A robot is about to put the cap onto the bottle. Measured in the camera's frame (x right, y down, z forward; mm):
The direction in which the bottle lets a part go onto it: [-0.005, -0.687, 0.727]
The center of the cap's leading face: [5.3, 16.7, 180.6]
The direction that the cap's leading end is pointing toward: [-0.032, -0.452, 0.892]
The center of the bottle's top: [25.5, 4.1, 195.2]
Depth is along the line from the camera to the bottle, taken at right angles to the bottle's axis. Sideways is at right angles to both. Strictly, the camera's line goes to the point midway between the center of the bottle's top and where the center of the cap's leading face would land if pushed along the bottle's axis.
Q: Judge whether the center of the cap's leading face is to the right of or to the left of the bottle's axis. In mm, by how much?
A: Left, 20 mm
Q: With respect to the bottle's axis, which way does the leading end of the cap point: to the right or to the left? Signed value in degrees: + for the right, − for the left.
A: -3
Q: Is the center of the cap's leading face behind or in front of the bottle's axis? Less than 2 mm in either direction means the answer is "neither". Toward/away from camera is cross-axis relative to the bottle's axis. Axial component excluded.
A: In front
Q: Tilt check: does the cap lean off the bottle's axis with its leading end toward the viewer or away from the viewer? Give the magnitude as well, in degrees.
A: Away, 16 degrees
